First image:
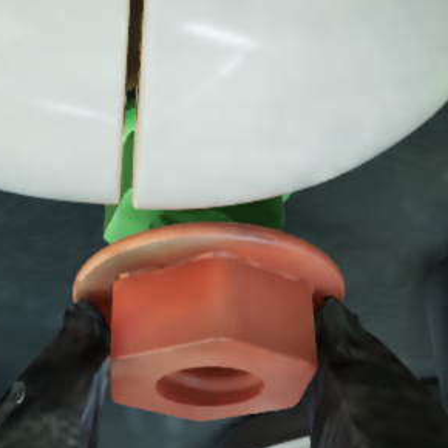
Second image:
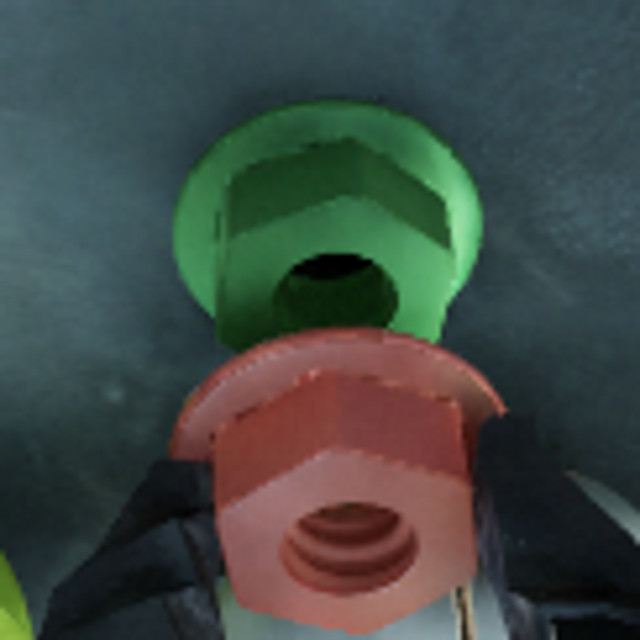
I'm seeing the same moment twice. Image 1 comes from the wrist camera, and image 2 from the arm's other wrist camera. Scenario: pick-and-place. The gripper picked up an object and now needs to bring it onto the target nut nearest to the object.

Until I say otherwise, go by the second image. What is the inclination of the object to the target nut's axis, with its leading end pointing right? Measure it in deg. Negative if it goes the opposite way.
+0.4
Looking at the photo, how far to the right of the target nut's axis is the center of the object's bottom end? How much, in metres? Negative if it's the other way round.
-0.001
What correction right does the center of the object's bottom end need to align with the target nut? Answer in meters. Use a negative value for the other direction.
+0.001
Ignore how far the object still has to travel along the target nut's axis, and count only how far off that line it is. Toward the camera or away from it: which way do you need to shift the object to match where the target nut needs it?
Toward
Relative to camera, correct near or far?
Near
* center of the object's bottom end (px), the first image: [207, 290]
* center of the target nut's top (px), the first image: [192, 233]
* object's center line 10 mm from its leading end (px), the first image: [209, 363]
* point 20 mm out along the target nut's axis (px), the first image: [192, 359]
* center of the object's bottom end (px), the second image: [340, 452]
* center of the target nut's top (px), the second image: [335, 302]
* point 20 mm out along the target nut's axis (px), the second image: [349, 439]
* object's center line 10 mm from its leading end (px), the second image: [347, 526]
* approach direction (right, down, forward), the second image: [-0.13, -0.58, 0.81]
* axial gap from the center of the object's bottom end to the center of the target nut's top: 0.014 m
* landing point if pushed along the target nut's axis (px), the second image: [331, 360]
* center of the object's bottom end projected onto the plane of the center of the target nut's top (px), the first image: [206, 203]
